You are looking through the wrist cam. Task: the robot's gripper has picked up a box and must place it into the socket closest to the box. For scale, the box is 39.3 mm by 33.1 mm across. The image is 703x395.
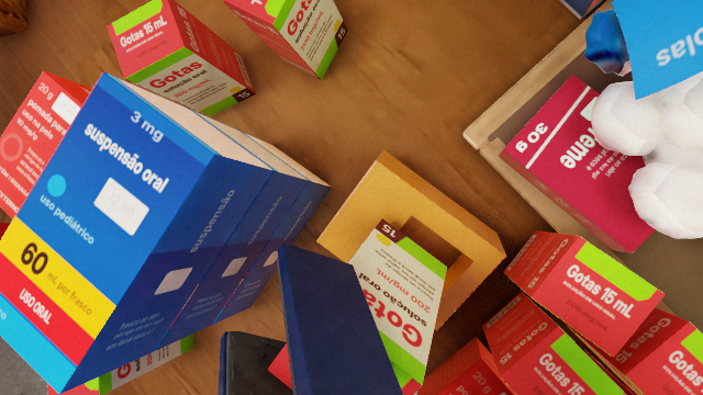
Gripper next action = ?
Swing the box's back end 6.2° to the right, pivoting on its leading end. Shift the box 13.3 mm to the right and 2.3 mm further from the camera. Then guide it straight in.
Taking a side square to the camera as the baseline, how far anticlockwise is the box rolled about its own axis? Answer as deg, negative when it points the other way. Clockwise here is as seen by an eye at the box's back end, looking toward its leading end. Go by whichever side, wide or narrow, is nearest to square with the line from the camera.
-11.2
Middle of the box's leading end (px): (395,265)
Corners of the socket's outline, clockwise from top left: (411,215), (474,261), (433,306), (373,262)
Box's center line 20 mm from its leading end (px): (386,283)
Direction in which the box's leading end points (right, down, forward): [0.29, -0.25, 0.92]
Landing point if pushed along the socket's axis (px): (398,253)
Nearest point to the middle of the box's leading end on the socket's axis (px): (421,274)
